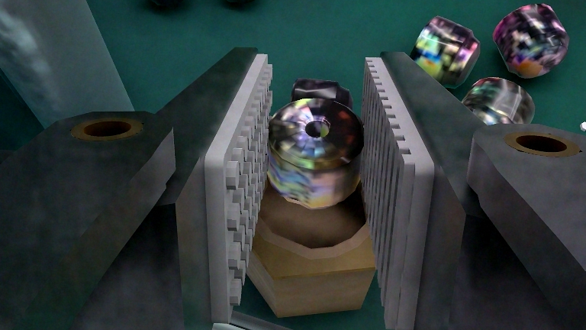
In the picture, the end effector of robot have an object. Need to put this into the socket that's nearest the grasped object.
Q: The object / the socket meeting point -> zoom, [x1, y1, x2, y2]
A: [210, 60, 430, 280]
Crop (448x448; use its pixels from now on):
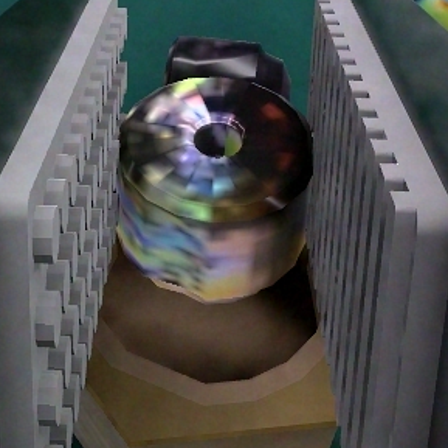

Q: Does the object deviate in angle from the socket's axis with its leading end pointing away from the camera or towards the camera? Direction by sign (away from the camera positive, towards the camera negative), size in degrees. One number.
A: -11

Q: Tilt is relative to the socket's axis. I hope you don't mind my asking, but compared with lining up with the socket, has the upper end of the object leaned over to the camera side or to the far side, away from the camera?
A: Far side

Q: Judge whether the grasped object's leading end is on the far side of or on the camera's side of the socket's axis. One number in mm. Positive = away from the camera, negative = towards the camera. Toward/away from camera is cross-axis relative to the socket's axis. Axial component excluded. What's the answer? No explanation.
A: 0.7
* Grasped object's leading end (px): (208, 253)
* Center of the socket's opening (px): (212, 270)
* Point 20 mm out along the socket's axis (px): (219, 170)
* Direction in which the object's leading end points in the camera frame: [-0.02, 0.65, 0.76]
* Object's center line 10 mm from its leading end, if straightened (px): (211, 204)
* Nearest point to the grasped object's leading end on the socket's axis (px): (212, 259)
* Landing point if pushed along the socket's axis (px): (207, 264)
